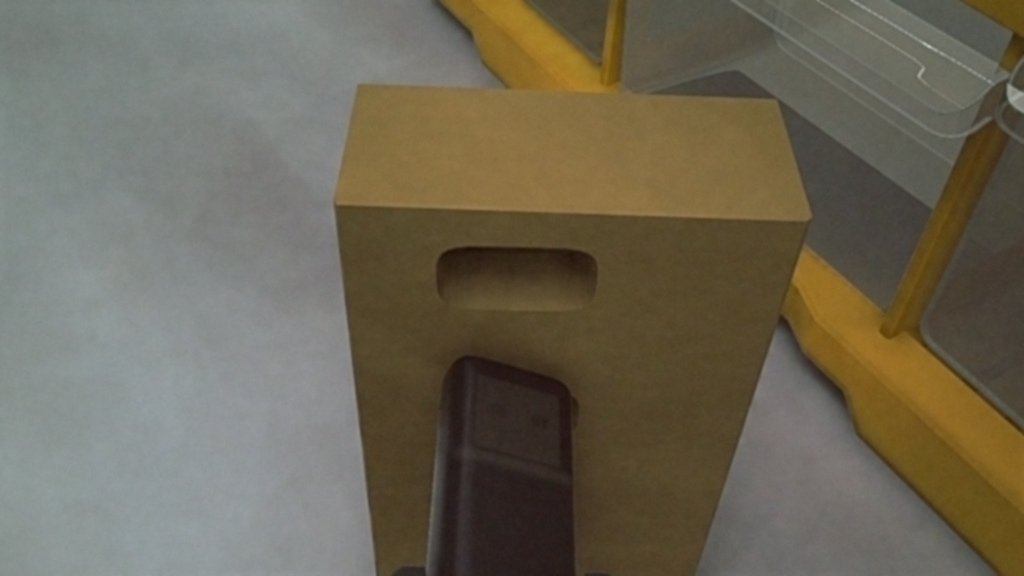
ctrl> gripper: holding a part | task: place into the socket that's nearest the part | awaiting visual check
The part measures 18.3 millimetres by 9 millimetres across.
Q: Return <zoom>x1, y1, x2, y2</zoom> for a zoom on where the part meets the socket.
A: <zoom>310, 206, 680, 576</zoom>
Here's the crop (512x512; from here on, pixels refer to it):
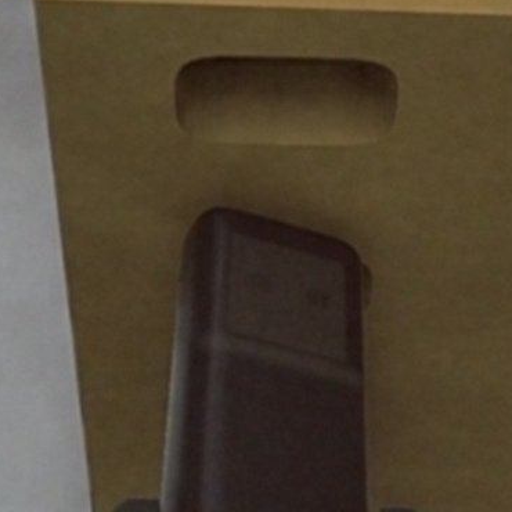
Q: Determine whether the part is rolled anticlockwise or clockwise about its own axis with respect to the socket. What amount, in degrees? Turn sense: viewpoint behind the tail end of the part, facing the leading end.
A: Clockwise, 22 deg
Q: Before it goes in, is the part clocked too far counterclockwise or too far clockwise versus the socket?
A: clockwise
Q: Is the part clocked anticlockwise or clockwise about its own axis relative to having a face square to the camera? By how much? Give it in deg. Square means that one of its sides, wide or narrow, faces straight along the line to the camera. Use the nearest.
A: Clockwise, 23 deg
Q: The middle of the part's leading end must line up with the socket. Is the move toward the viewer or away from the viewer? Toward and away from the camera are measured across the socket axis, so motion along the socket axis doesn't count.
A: Away
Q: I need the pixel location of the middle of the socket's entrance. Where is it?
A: (275, 288)
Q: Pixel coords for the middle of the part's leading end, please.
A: (272, 242)
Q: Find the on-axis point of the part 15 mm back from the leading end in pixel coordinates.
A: (269, 365)
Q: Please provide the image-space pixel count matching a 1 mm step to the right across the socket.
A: 9.2
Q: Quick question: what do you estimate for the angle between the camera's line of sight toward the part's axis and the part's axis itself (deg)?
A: 51 deg
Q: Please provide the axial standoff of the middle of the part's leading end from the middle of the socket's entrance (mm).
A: 1.3 mm
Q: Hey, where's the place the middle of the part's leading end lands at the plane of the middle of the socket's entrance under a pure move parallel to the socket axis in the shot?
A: (272, 233)
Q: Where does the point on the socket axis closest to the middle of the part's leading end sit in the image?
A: (275, 298)
